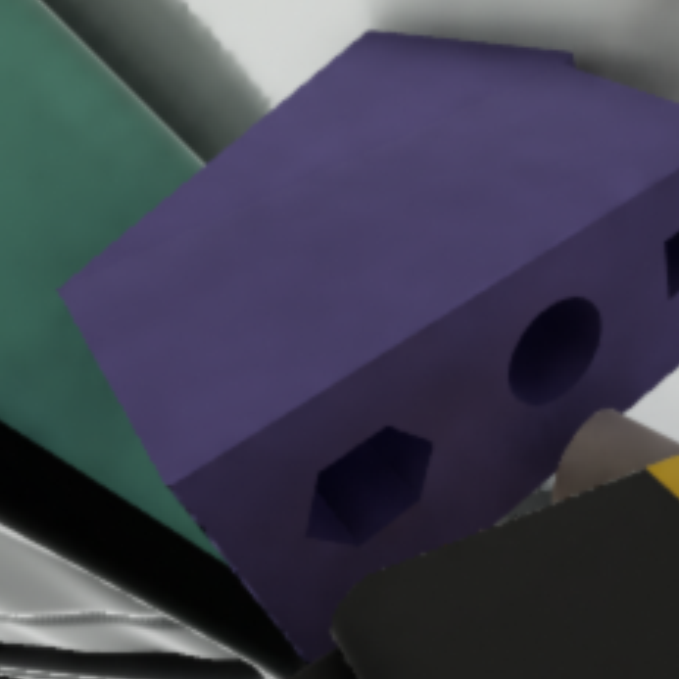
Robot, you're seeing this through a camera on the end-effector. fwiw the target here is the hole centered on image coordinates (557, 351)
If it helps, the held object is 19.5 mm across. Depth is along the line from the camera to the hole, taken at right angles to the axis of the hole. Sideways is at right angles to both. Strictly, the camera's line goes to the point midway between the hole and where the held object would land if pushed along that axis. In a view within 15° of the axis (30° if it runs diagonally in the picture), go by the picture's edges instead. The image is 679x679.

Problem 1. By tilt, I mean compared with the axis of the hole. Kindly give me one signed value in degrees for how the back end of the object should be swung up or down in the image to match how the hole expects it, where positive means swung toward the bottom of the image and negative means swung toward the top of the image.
+9.7°
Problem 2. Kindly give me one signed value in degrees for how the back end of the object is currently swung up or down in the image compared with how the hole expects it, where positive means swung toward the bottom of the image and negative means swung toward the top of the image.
-9.7°
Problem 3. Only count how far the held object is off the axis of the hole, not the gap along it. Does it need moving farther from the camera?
No.
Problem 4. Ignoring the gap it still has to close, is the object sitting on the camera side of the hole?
No
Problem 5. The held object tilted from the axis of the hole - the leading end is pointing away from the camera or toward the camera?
Toward
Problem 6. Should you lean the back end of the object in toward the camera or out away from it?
toward
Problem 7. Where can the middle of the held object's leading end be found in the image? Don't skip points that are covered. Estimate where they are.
(583, 460)
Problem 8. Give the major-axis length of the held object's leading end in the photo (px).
119
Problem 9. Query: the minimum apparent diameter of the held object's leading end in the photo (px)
43
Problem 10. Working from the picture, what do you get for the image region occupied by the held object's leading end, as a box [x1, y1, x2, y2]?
[548, 407, 614, 515]
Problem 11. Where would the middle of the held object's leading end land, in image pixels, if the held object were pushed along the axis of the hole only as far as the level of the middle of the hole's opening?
(550, 432)
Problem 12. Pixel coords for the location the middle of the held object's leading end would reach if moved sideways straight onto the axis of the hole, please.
(593, 377)
